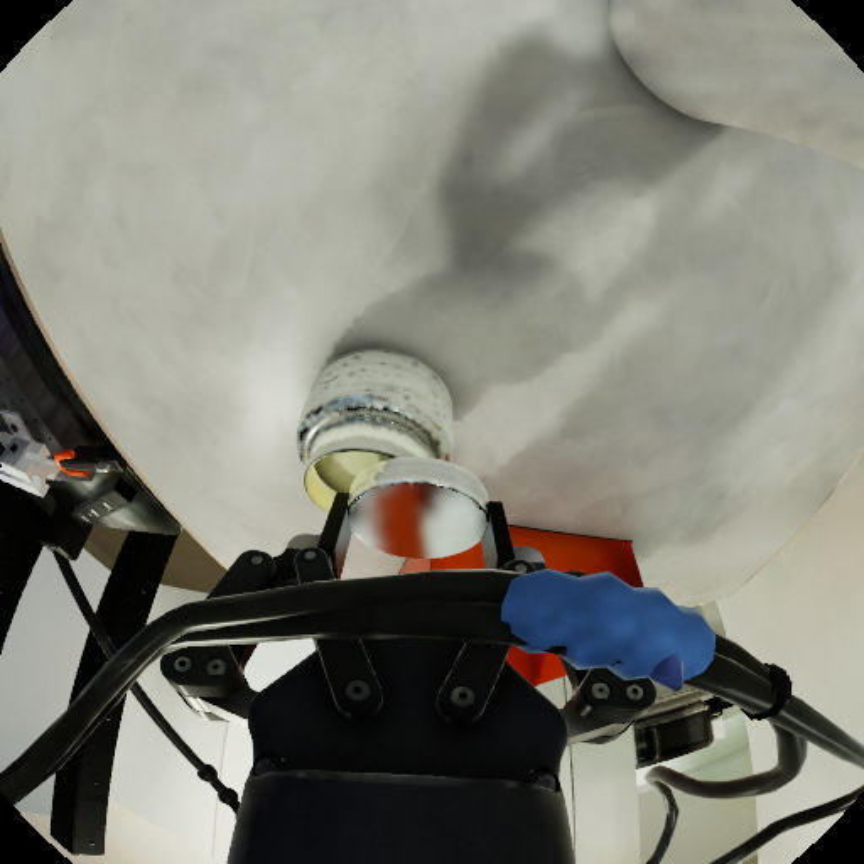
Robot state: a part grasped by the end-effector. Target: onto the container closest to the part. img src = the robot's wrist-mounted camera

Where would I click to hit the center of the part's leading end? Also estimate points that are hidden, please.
(418, 502)
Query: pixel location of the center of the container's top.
(366, 493)
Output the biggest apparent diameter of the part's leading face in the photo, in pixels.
139
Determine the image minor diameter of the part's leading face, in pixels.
82
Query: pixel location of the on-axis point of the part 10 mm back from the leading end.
(417, 521)
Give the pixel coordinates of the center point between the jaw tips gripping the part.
(417, 513)
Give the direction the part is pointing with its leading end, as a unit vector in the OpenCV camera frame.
[0.03, -0.69, 0.72]
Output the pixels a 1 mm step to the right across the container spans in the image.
2.2
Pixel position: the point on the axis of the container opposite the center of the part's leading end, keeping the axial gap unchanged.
(365, 496)
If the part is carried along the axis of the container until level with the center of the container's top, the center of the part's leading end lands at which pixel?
(418, 500)
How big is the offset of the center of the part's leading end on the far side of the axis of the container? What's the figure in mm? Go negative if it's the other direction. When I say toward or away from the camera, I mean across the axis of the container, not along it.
0.5
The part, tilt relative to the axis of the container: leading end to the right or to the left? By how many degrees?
1 degree right
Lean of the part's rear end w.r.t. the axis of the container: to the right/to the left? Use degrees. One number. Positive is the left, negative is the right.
1
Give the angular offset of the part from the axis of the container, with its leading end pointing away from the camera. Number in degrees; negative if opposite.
0
